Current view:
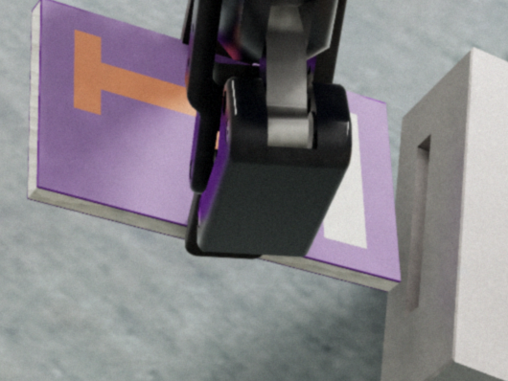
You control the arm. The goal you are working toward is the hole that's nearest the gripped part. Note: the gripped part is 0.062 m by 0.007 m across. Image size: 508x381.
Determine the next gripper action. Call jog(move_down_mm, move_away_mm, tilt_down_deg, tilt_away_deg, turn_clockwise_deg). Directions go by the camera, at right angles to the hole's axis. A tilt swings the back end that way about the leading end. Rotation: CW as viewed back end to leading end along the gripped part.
jog(4.3, 2.6, -5, 7, 1)
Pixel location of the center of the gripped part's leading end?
(387, 195)
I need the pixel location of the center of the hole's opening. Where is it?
(418, 223)
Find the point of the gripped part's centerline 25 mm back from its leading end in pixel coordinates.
(313, 174)
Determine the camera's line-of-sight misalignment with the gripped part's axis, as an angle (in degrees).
60.8
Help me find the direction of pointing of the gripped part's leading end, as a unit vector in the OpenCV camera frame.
[0.88, 0.21, 0.43]
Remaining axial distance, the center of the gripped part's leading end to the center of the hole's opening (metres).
0.0135 m
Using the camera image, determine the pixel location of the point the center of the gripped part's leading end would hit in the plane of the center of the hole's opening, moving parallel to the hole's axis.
(426, 211)
